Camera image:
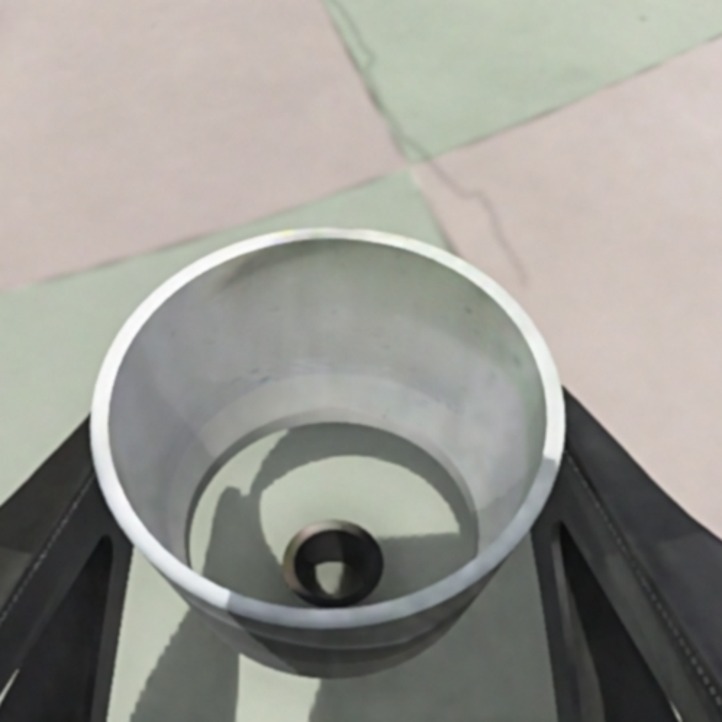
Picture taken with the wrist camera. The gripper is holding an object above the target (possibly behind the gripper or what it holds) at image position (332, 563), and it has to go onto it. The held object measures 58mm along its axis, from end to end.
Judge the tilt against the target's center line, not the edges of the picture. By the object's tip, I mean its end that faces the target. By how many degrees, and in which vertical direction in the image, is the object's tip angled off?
4° down

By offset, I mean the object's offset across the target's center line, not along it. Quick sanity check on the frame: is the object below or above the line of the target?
Above

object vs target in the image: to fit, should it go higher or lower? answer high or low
low
